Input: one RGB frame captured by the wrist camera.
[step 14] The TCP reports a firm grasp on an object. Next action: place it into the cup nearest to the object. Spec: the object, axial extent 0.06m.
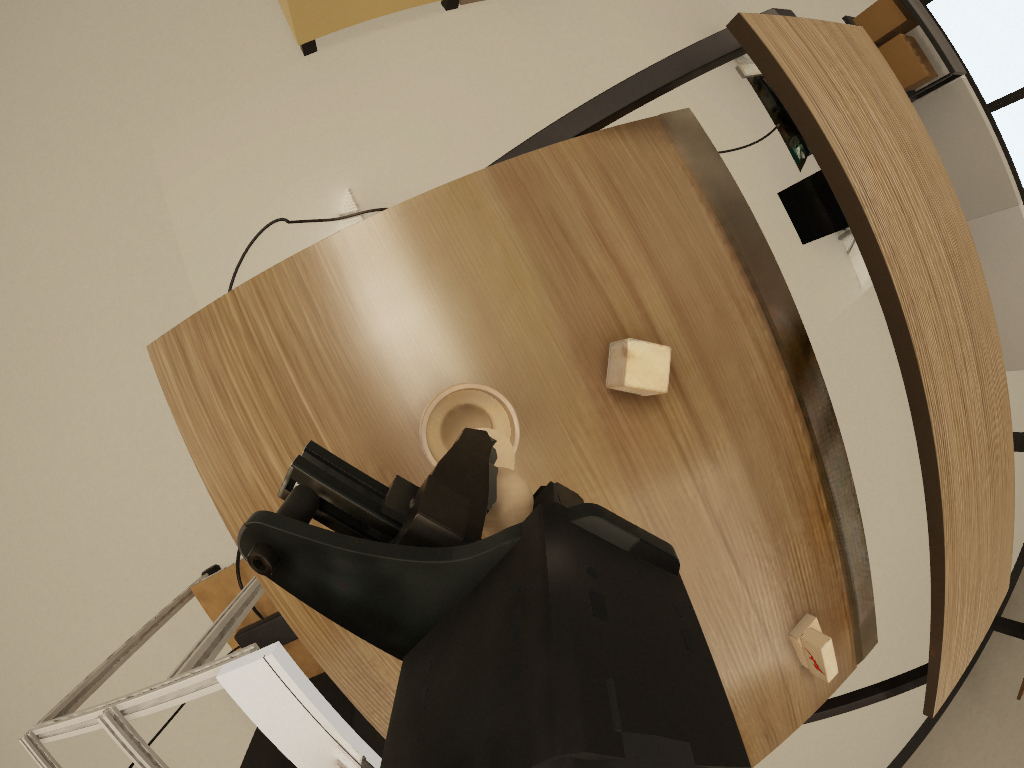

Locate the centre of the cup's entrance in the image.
(471, 433)
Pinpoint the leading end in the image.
(483, 458)
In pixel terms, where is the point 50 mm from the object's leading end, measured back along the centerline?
(498, 502)
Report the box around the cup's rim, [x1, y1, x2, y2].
[426, 388, 514, 477]
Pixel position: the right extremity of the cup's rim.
(515, 432)
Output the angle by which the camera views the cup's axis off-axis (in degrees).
8°
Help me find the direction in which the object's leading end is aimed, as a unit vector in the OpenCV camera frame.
[-0.15, -0.09, 0.98]
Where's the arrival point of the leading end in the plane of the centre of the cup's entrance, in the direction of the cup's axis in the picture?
(471, 449)
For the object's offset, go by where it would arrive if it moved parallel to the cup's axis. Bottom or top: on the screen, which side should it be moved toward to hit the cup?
top
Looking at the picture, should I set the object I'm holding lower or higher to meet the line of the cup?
higher
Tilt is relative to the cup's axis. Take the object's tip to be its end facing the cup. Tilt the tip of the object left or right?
Left
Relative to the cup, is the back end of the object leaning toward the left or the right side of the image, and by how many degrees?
Toward the left side, 3 degrees
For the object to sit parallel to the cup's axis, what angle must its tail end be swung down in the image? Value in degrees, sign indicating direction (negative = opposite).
-7
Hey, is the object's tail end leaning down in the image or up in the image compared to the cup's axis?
Down
